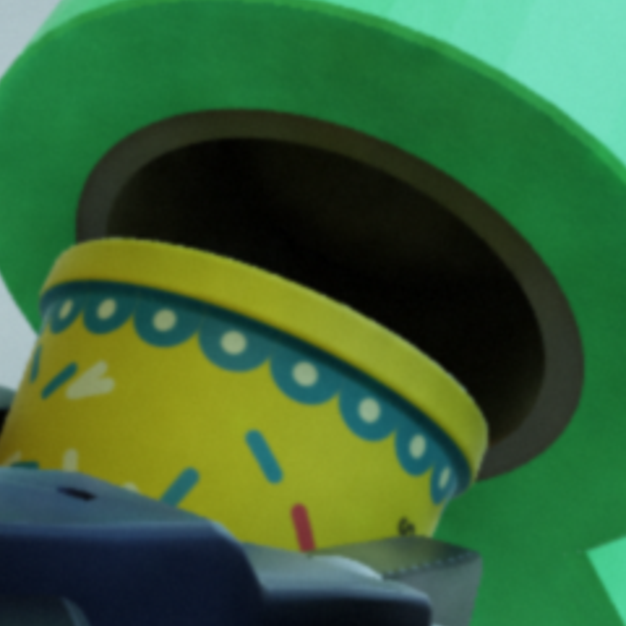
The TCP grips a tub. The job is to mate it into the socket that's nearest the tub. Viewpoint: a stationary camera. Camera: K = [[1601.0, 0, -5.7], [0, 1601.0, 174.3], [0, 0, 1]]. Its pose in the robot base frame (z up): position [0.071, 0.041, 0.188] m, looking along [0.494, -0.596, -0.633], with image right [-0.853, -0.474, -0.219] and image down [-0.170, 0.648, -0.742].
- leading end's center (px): (262, 355)
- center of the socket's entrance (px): (311, 312)
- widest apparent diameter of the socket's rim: 466 px
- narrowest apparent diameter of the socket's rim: 285 px
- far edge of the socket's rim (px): (251, 425)
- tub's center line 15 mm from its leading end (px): (206, 487)
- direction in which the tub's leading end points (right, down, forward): [0.43, -0.84, 0.34]
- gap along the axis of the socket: 8.6 mm
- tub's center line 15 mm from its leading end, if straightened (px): (204, 466)
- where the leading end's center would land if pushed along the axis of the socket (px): (293, 297)
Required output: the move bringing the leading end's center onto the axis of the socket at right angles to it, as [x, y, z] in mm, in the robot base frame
[-1.8, 0.0, -1.7]
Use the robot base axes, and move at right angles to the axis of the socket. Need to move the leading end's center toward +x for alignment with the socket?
no
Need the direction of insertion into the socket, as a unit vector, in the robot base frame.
[0.00, -1.00, 0.00]
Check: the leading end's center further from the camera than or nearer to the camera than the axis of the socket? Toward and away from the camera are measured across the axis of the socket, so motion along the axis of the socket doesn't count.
nearer
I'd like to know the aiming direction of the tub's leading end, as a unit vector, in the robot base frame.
[-0.06, -0.95, 0.31]
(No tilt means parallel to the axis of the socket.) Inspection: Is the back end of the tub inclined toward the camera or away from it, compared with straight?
The back end is inclined 18° away from the camera.
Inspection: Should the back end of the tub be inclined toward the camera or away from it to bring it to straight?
The back end should be inclined 18° toward the camera.
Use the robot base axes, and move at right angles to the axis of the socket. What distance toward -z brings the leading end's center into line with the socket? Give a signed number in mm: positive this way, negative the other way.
1.7
